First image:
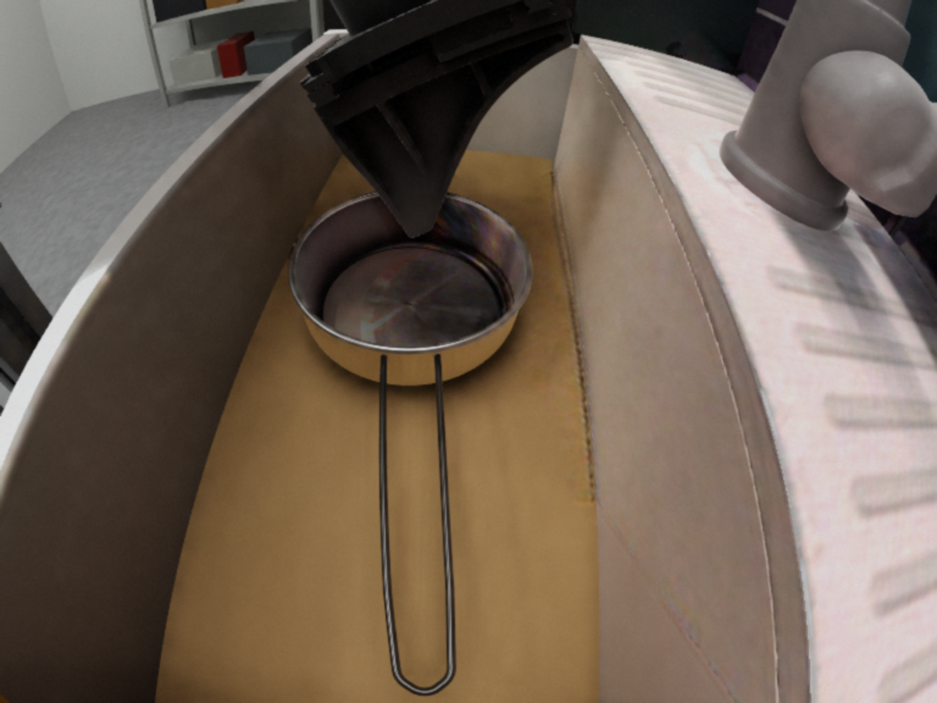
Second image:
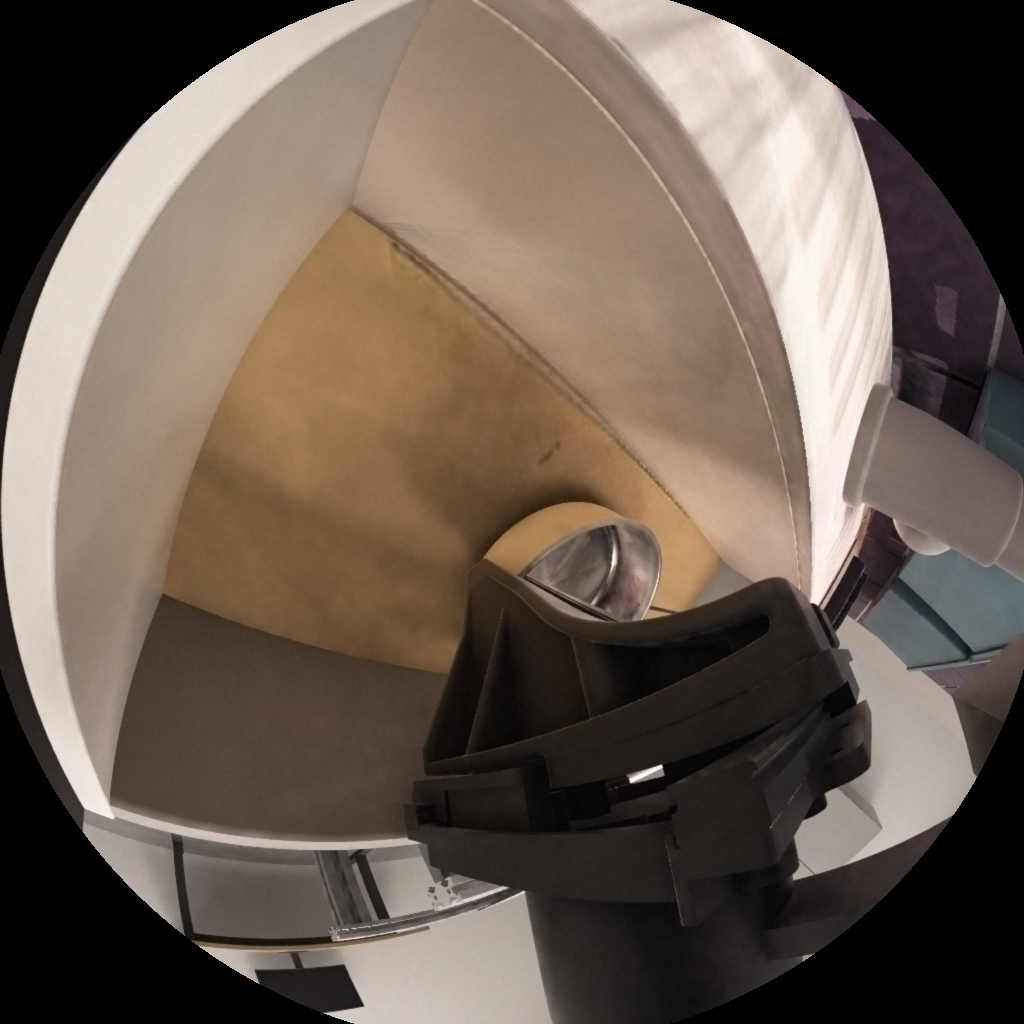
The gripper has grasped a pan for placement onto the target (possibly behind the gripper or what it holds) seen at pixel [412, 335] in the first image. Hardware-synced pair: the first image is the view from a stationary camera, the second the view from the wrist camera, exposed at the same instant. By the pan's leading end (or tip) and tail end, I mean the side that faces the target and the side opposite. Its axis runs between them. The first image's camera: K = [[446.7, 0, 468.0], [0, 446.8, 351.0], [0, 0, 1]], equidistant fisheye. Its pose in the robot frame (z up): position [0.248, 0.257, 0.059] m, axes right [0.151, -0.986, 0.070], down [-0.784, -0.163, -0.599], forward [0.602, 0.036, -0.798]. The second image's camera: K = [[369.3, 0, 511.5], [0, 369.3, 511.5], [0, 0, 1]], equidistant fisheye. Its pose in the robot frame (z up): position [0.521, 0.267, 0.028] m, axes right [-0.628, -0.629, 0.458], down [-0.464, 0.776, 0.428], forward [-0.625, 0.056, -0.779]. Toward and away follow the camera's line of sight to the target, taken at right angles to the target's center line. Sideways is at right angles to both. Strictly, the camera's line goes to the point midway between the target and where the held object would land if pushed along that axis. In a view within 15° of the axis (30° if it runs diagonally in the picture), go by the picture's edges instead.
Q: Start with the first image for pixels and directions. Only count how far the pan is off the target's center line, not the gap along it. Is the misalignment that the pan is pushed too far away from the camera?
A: Yes

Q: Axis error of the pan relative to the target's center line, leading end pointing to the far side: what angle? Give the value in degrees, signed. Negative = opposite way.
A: -0.1
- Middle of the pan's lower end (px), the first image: (410, 305)
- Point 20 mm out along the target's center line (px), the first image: (411, 304)
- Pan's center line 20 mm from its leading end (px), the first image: (410, 273)
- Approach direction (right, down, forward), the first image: [-0.07, 0.60, 0.80]
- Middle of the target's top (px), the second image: (564, 583)
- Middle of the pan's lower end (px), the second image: (546, 583)
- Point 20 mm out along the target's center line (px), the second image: (587, 605)
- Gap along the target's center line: 2.4 mm
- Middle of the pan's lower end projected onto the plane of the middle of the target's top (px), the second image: (544, 580)
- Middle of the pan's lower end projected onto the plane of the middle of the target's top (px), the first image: (410, 309)

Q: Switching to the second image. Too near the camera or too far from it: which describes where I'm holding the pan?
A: Too near the camera.

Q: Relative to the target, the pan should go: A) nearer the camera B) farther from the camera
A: B

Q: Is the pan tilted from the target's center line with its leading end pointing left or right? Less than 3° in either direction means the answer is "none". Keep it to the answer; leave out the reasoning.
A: none
